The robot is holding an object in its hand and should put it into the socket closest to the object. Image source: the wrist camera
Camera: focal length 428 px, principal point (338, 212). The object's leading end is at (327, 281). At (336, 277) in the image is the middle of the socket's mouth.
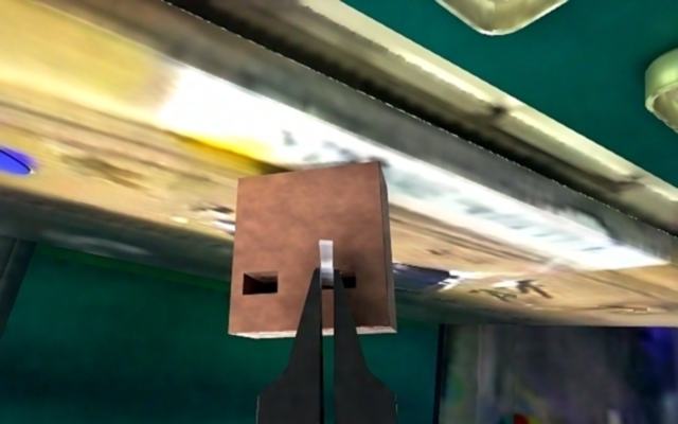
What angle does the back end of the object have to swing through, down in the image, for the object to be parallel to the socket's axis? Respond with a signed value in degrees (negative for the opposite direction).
+5
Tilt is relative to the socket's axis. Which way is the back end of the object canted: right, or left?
It's canted right.
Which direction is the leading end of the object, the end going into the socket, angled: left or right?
left
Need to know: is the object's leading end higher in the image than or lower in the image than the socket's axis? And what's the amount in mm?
lower, 1.9 mm
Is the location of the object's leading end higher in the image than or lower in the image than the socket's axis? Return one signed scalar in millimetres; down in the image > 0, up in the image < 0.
+1.9
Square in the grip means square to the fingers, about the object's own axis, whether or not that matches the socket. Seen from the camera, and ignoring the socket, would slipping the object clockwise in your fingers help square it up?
No
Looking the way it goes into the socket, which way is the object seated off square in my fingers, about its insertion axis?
Clockwise
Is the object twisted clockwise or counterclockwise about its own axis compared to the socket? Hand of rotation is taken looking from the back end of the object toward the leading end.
clockwise
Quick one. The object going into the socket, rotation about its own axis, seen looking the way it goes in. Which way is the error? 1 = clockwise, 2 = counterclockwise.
1
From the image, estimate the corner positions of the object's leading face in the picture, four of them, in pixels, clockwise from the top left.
(315, 276), (340, 277), (339, 286), (314, 284)
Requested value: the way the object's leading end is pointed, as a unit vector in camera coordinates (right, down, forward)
[-0.01, 0.43, 0.90]
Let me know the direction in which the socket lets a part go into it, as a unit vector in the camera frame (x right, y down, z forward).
[0.22, 0.34, 0.91]
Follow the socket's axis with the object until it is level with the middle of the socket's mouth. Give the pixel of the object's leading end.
(331, 284)
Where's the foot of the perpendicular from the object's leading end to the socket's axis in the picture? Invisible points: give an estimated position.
(333, 274)
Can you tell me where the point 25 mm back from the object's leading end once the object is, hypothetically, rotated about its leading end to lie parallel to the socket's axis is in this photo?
(301, 260)
